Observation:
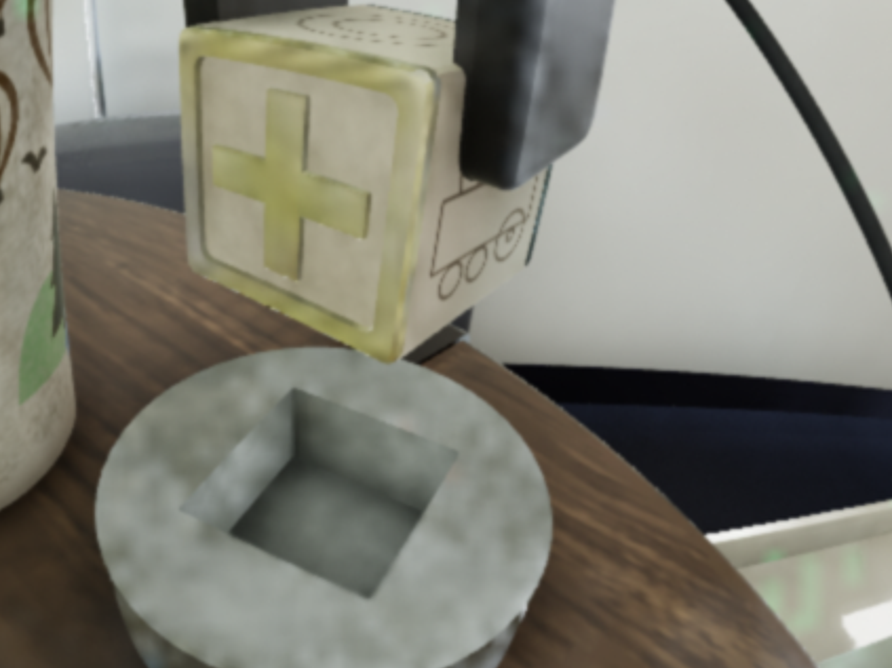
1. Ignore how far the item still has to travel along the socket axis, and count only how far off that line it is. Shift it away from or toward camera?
Away
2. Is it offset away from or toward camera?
Toward
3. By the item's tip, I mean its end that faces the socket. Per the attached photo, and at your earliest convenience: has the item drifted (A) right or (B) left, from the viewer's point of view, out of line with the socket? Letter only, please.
A
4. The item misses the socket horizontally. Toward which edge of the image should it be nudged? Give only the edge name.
left
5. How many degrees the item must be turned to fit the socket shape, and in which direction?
10° counterclockwise
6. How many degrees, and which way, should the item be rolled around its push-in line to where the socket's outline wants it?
10° counterclockwise.
